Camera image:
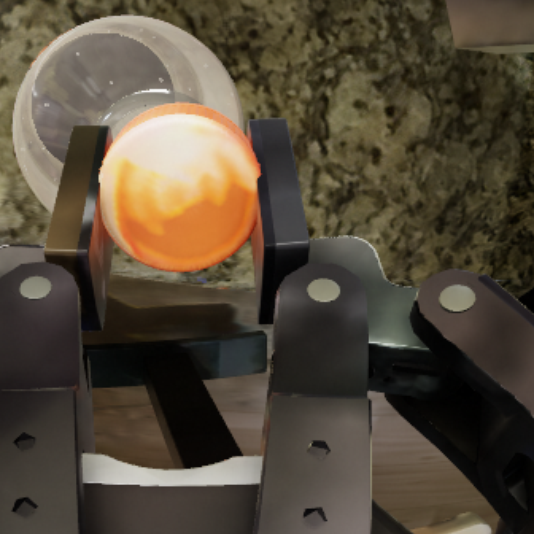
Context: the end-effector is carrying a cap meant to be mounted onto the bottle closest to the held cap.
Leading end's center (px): (181, 177)
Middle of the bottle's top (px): (158, 159)
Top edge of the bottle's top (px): (158, 88)
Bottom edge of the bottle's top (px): (158, 227)
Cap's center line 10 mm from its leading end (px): (180, 188)
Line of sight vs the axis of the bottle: 13 degrees
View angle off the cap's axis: 11 degrees
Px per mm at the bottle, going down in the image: 4.2

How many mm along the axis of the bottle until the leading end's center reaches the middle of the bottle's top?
Unclear when looking along the axis: about 14 to 32 mm. A side view would help.
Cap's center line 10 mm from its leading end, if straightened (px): (191, 187)
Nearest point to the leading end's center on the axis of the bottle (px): (180, 181)
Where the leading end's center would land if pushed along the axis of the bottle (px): (158, 155)

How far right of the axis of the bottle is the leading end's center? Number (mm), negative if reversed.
+0.1

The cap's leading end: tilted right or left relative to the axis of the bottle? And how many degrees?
Right, 11 degrees

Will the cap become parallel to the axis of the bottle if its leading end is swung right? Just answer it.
No

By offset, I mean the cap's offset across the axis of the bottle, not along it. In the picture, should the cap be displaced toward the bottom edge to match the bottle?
Yes

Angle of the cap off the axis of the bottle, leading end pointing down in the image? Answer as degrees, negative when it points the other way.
-1
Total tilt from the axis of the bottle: 11 degrees
